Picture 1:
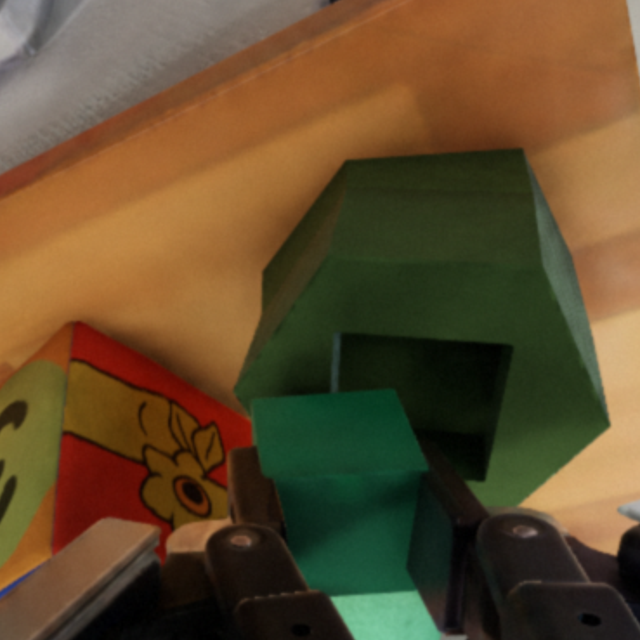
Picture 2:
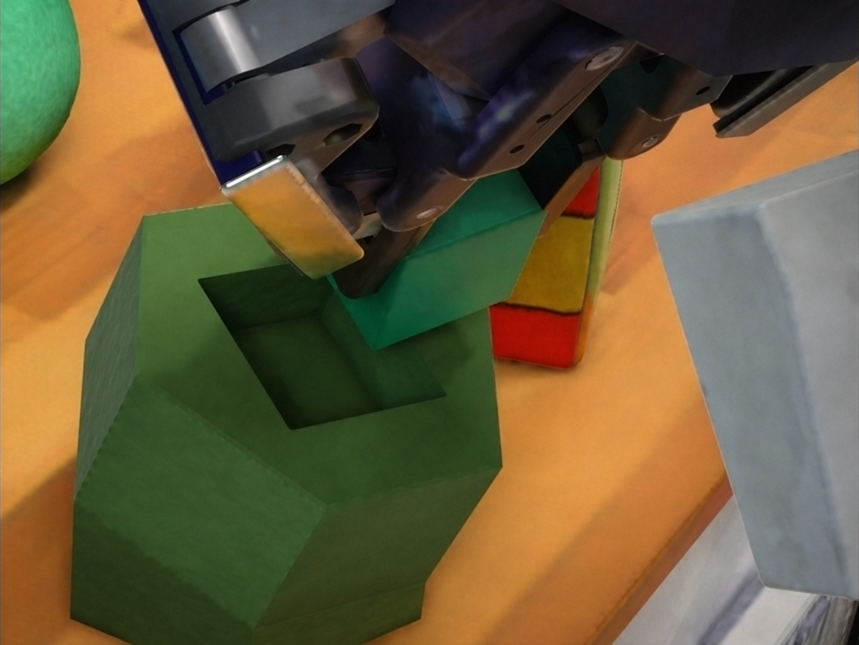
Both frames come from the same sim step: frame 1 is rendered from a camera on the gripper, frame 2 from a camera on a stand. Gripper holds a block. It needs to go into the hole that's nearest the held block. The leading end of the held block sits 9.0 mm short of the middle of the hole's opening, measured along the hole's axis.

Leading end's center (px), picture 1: (321, 452)
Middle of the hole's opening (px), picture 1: (412, 409)
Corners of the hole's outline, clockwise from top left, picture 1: (333, 331), (514, 344), (485, 482), (326, 465)
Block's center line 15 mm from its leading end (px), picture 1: (332, 494)
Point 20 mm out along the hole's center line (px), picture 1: (407, 468)
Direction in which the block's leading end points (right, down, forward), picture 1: [-0.02, -0.58, 0.82]
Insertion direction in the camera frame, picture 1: [0.25, -0.63, 0.74]
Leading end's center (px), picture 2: (402, 261)
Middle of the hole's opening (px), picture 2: (323, 337)
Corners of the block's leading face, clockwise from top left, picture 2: (292, 224), (430, 174), (511, 298), (372, 352)
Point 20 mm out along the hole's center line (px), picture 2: (365, 261)
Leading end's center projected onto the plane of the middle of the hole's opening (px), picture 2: (383, 294)
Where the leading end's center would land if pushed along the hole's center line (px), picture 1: (326, 427)

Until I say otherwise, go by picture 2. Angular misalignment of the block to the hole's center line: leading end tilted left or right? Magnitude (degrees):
6.0° right

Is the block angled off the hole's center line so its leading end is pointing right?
Yes

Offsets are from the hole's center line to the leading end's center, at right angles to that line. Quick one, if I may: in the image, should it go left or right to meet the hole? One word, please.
left

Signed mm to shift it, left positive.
5 mm

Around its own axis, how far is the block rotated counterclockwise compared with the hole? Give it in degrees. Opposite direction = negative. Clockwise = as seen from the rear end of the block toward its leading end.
1.3

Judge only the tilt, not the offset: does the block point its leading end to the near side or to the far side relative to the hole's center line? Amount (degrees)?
15.0° to the far side

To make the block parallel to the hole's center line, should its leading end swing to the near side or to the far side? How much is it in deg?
15.0° to the near side

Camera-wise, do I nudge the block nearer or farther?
nearer
